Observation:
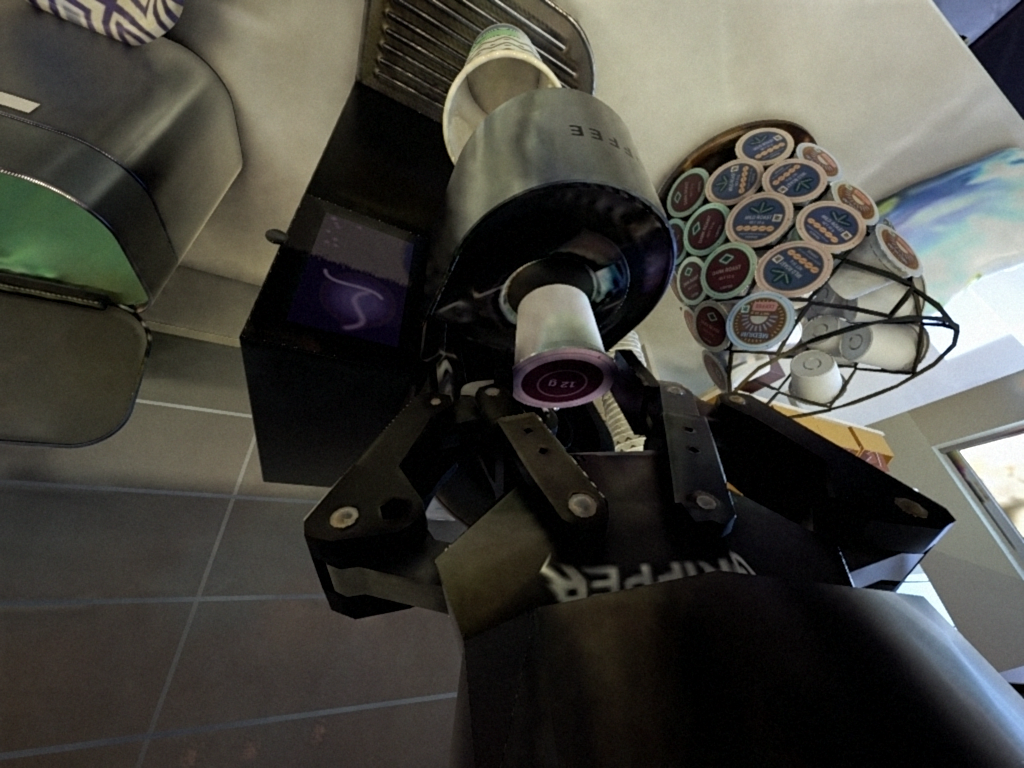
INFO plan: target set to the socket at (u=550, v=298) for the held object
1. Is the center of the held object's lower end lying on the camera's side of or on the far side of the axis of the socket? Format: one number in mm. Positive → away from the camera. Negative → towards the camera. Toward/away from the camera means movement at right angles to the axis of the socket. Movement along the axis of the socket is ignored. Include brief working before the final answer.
Leading end at (553, 310), socket at (550, 298)
Gap along the axis ≈ 14.4 mm
Pushed straight in, it lands at (550, 290)
Its miss has a component of 7.8 px towards the camera
Scale that way ≈ 1.34 px/mm
Offset = 7.8 / 1.34 = 5.8 mm
Final answer: -5.8
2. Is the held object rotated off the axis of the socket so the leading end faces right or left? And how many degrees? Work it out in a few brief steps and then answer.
Leading end at (553, 310)
30 mm back along its center line: (559, 357)
If it were straight, that would be at (559, 356)
The difference has a component of 0.7 px left
At about 2.13 px/mm, that's 0.7 / 2.13 = 0.3 mm
Its tail end leans asin(0.3 / 30) = 1° that way, so its leading end points right
Final answer: Right, 1°
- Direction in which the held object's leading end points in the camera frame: [-0.03, -0.85, 0.52]
